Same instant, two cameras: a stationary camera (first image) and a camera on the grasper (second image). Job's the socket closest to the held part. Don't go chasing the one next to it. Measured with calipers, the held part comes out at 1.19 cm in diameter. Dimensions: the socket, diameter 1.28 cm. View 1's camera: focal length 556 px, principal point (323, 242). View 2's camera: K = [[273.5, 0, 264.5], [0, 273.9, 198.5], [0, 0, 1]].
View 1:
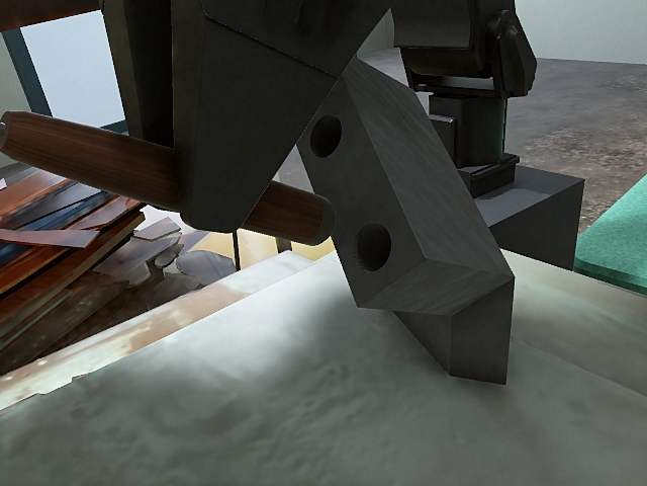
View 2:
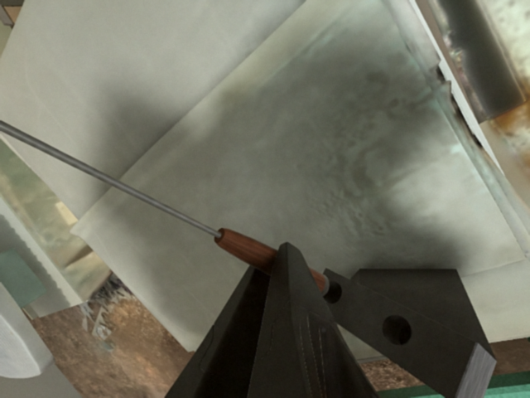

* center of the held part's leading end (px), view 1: (321, 222)
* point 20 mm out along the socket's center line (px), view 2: (312, 280)
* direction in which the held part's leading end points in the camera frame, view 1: [0.67, 0.17, 0.72]
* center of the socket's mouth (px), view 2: (331, 292)
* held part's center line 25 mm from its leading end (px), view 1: (239, 199)
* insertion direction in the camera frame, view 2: [0.65, 0.50, 0.57]
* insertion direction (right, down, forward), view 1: [0.70, 0.14, 0.70]
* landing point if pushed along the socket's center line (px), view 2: (337, 296)
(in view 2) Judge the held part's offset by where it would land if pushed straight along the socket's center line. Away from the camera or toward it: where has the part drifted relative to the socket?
Toward it
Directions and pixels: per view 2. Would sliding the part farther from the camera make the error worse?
No
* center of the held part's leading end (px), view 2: (321, 286)
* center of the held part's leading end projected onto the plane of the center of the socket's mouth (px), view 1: (366, 233)
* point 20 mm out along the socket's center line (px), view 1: (316, 235)
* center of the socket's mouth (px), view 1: (371, 247)
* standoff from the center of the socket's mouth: 16.8 mm
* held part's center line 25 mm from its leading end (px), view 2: (292, 272)
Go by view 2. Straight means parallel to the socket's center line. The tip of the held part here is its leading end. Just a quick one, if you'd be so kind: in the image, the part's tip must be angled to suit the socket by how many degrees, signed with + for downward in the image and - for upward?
+3°
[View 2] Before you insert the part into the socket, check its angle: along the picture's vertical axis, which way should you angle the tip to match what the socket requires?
Down
